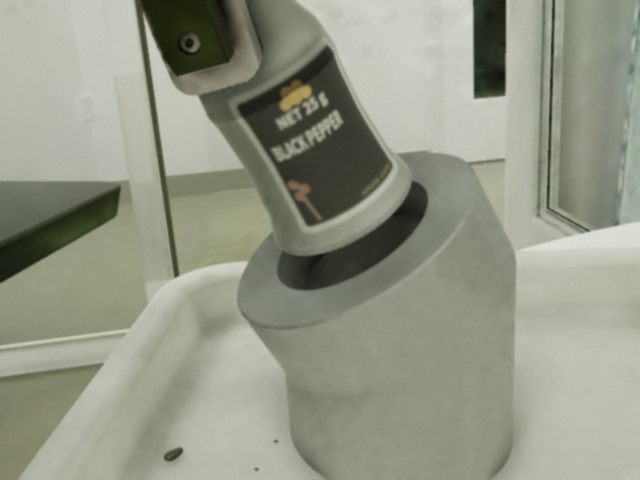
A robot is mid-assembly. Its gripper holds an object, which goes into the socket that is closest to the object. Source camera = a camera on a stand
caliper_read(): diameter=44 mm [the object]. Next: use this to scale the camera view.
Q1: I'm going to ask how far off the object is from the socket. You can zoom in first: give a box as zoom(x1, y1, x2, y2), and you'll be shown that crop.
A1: zoom(180, 50, 560, 430)
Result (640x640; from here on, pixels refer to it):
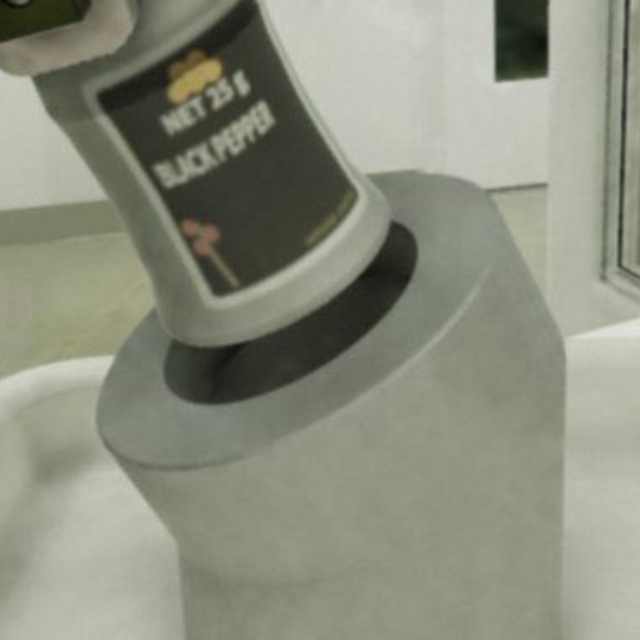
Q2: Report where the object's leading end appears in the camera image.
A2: (275, 265)
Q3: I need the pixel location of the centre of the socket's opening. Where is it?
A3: (286, 306)
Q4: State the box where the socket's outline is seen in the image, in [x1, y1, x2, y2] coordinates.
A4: [163, 218, 417, 404]
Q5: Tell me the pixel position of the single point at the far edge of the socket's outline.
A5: (257, 257)
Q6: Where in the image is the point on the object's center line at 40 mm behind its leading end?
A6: (163, 68)
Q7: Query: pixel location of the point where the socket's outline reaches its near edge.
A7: (322, 366)
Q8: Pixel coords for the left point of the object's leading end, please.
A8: (166, 329)
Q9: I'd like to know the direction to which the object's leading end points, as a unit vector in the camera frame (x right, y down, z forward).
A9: [0.46, 0.76, 0.46]
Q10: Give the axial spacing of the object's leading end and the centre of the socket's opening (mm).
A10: 3.6 mm
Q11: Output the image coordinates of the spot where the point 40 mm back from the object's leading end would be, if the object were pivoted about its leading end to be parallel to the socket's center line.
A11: (155, 71)
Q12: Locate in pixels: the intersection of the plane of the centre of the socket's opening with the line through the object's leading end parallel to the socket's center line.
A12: (285, 281)
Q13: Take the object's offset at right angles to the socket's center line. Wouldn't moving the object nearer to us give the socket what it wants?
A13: Yes
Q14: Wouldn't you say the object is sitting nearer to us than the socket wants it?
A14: No
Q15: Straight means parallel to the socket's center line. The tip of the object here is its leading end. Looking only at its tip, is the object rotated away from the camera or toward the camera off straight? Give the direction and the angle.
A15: Away from the camera, 2°
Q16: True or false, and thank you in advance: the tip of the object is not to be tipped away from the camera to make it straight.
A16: True
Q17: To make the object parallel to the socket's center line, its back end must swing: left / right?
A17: Left
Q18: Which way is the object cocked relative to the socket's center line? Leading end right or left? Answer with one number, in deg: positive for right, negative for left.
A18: -2
